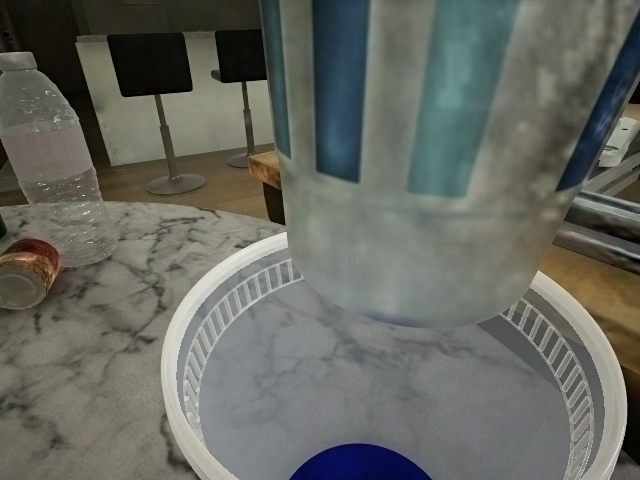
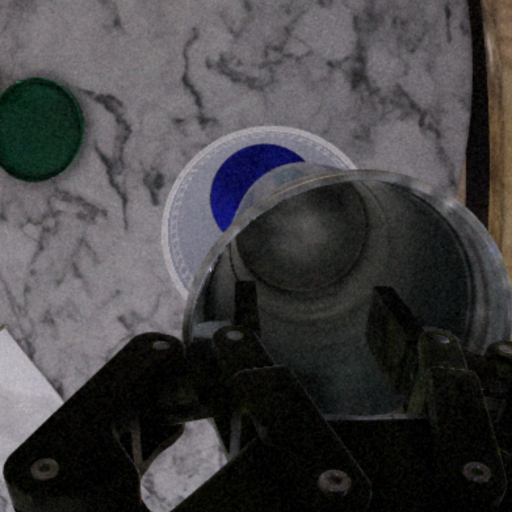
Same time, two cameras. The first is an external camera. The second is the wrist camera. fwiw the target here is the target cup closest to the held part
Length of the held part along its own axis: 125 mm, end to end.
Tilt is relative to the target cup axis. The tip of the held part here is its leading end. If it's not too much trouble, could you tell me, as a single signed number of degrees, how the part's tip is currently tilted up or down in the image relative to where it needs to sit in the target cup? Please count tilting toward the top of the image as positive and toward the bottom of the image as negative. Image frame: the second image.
+3°
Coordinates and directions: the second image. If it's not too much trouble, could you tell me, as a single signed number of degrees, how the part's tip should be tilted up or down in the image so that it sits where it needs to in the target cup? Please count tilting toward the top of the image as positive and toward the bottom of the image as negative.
-3°
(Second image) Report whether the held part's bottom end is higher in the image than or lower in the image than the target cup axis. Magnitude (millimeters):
higher, 7.5 mm
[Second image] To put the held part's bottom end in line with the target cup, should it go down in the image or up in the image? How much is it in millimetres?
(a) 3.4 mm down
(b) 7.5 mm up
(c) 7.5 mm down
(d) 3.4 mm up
c
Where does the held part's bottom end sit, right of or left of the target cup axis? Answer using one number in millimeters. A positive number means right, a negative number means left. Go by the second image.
15.1
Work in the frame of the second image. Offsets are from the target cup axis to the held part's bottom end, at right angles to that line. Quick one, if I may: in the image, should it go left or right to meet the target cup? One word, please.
left
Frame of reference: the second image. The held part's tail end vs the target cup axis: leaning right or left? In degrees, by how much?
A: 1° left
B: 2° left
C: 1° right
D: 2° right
D
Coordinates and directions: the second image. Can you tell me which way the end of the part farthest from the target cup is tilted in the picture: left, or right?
Right
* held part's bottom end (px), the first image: (401, 256)
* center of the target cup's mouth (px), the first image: (377, 310)
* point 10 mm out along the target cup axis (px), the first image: (379, 281)
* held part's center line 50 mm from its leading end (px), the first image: (430, 80)
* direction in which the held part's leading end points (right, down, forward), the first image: [-0.04, 0.86, 0.51]
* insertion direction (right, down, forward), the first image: [0.03, 0.87, 0.48]
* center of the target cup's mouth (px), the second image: (271, 238)
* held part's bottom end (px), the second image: (302, 228)
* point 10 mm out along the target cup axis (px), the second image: (272, 242)
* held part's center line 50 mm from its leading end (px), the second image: (318, 261)
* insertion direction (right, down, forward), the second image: [0.05, -0.32, 0.95]
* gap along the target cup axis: 8.8 mm
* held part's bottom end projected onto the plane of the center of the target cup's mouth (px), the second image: (300, 224)
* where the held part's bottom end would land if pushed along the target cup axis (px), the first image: (398, 280)
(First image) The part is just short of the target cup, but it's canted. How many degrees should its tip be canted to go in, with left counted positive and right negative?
-4°
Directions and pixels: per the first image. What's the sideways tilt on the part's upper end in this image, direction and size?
Right, 4°
